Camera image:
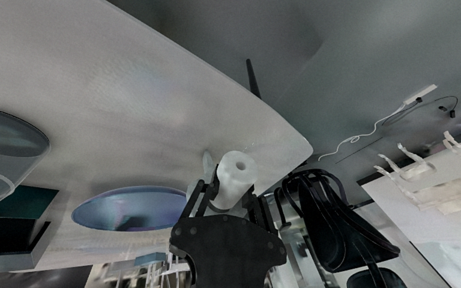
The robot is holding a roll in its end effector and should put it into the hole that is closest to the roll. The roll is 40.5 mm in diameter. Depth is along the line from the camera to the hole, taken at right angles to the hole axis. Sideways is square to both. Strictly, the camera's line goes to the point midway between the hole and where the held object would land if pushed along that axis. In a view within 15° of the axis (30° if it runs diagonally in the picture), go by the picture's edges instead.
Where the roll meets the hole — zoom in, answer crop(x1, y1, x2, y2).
crop(180, 130, 300, 250)
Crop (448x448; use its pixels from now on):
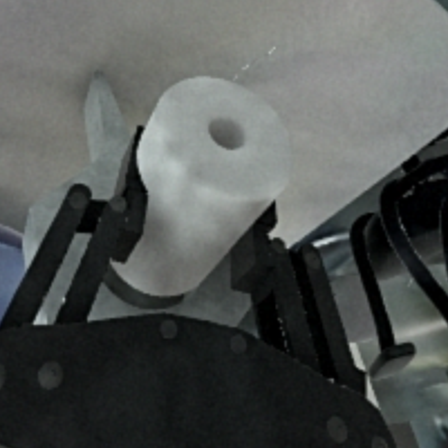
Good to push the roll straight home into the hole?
Yes. It's lined up and straight, so push it straight in.
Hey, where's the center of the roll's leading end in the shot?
(158, 236)
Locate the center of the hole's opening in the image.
(150, 246)
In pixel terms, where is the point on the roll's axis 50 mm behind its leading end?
(212, 155)
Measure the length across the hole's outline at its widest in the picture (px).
121 px
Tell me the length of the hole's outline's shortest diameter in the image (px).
110 px
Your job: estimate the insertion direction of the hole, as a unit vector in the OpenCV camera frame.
[-0.31, 0.69, 0.65]
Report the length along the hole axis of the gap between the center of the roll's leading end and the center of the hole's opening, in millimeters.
8.9 mm
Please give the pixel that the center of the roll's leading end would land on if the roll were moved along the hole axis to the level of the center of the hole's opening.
(152, 247)
